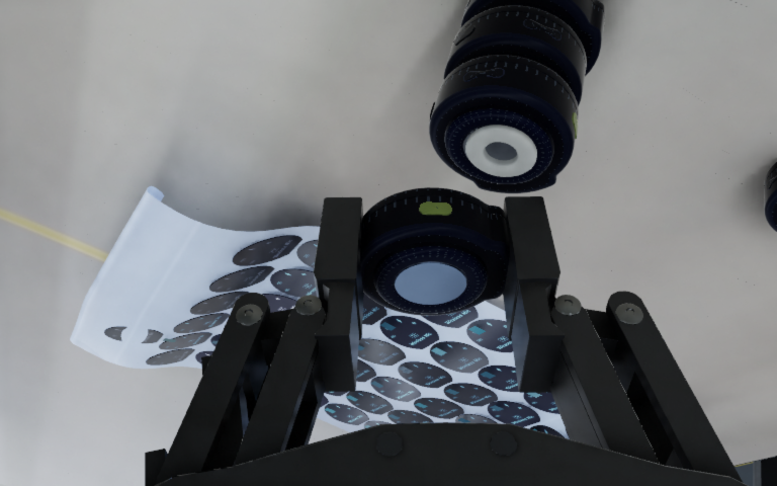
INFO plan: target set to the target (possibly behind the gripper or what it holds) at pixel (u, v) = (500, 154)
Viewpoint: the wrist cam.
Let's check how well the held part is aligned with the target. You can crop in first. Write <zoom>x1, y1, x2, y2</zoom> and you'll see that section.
<zoom>280, 30, 610, 360</zoom>
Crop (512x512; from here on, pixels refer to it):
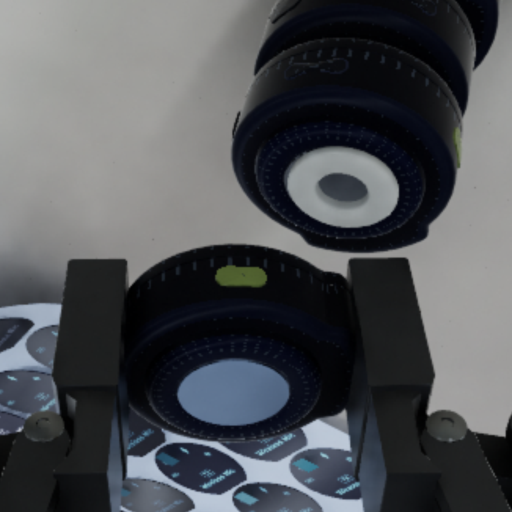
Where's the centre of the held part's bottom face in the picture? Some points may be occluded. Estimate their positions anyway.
[238, 318]
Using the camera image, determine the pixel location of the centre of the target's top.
[341, 193]
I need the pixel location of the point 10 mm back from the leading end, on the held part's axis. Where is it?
[240, 380]
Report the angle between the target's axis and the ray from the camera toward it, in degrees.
49
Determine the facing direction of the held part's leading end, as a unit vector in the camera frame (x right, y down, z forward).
[0.01, -0.78, 0.62]
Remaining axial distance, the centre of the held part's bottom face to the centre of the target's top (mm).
14 mm
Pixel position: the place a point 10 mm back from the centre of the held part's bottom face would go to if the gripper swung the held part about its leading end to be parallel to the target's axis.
[220, 381]
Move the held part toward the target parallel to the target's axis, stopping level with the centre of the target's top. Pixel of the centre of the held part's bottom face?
[260, 234]
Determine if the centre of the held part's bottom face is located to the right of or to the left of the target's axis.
left
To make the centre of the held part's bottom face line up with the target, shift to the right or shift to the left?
right
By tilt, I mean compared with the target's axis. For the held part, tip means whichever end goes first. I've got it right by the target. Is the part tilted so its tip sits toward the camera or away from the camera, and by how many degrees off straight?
Tip away from the camera, 6°
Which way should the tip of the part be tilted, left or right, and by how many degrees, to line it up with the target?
Right, 14 degrees
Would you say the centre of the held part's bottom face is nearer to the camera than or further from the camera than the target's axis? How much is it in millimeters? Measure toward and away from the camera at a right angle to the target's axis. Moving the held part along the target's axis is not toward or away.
12 mm further
